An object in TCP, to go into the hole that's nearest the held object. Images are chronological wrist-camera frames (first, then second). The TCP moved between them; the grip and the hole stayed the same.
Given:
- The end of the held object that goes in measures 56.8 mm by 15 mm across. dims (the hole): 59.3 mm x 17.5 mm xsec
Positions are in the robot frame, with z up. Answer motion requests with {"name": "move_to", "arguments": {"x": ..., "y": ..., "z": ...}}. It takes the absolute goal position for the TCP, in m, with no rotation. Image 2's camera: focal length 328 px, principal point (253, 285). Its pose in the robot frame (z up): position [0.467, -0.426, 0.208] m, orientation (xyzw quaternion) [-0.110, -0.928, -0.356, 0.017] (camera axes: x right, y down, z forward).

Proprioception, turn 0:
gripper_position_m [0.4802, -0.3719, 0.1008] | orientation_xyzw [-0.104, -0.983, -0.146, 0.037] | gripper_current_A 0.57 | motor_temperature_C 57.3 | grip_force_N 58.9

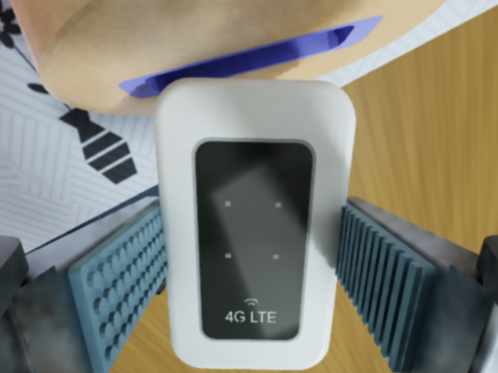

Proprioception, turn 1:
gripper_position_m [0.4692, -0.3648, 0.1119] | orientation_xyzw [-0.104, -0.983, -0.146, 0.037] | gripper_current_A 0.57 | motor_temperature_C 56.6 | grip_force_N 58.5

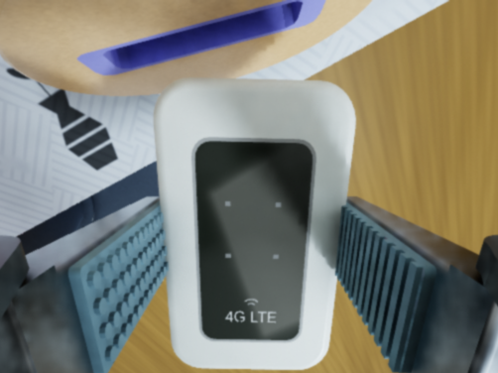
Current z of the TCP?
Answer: 0.1119
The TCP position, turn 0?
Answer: [0.4802, -0.3719, 0.1008]
